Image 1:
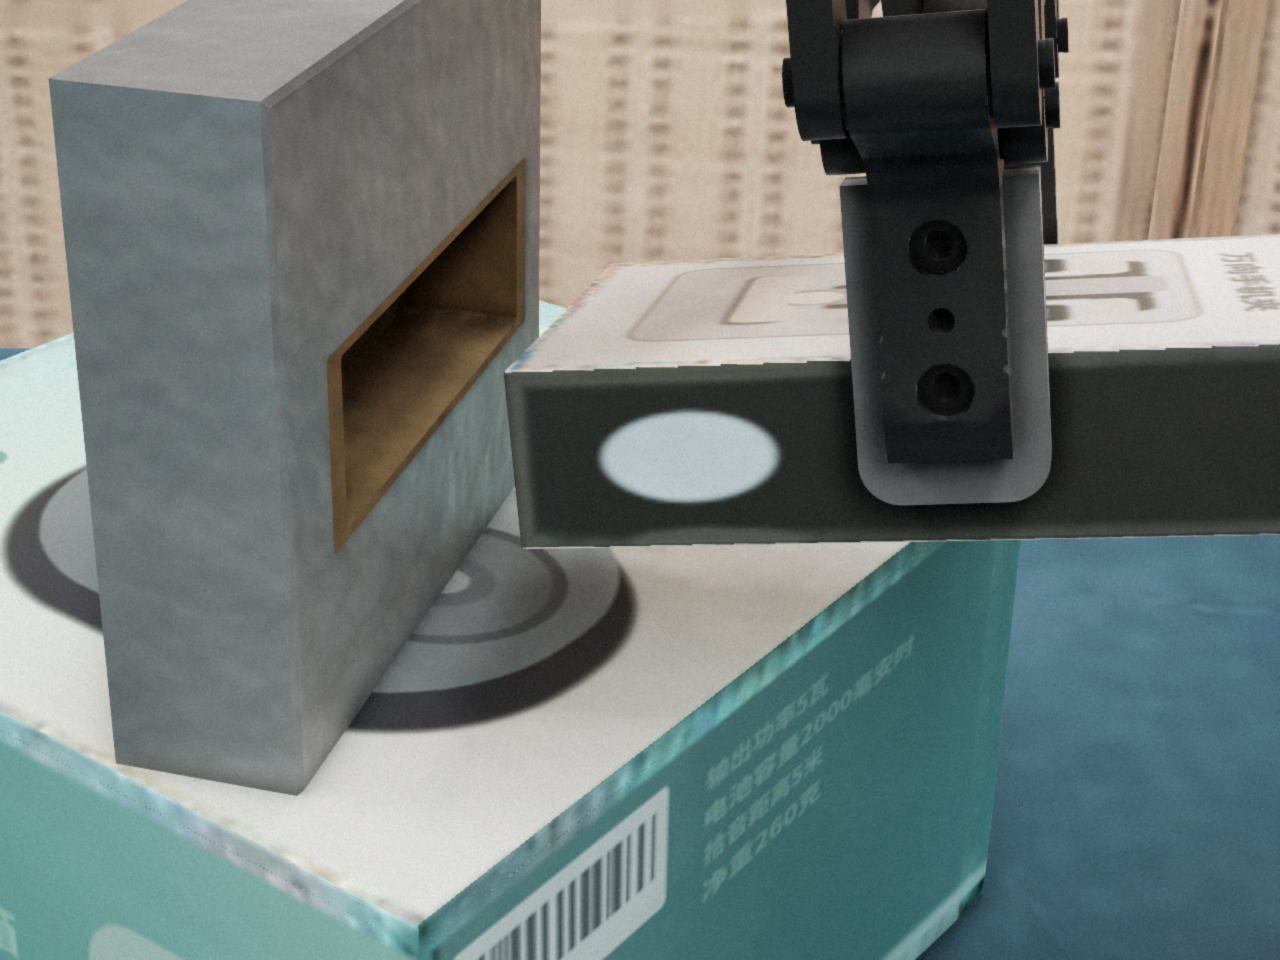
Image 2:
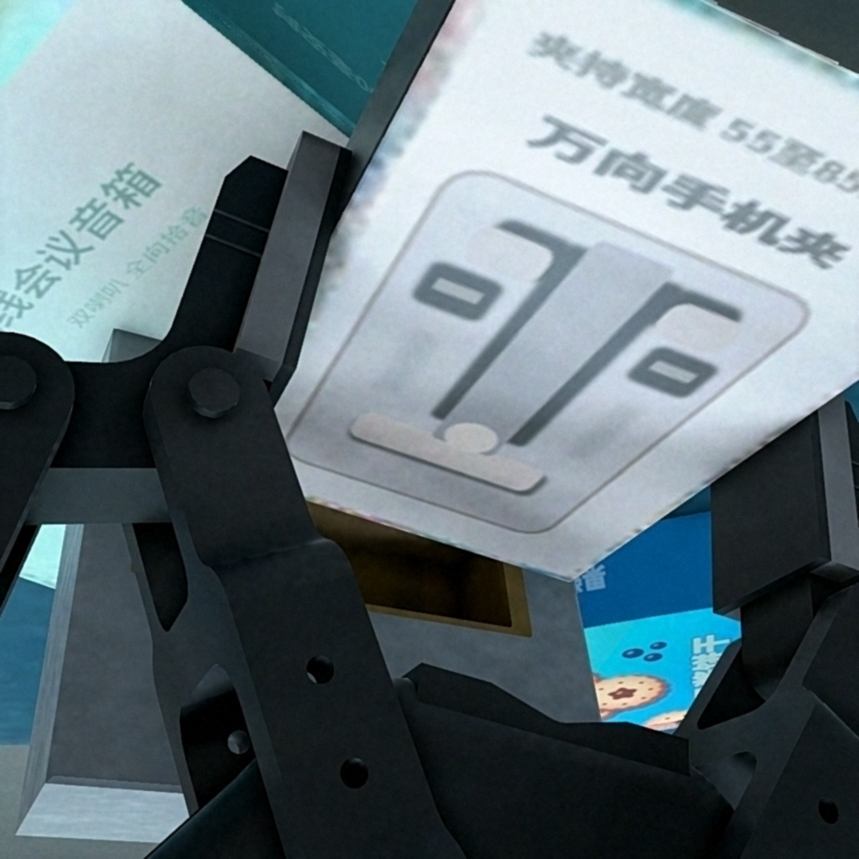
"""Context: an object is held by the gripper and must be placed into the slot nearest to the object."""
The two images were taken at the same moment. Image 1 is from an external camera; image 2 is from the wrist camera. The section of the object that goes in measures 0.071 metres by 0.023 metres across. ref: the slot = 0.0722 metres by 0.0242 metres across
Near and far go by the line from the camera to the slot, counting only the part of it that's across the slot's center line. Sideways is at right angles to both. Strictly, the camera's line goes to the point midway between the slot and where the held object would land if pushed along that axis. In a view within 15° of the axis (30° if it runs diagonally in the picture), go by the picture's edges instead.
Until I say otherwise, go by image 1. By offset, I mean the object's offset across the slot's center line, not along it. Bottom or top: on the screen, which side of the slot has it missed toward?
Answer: bottom
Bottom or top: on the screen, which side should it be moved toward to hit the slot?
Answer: top
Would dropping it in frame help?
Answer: No
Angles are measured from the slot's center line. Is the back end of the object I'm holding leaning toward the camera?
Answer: No.
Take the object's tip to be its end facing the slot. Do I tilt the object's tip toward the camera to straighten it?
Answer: No.
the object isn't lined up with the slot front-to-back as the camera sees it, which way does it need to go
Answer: back, away from the camera
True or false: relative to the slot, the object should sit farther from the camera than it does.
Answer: True
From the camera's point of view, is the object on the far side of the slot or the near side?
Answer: The near side
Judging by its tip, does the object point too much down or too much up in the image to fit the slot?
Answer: down
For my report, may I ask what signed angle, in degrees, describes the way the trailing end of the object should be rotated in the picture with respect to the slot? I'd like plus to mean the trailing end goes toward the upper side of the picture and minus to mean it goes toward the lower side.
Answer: -10°
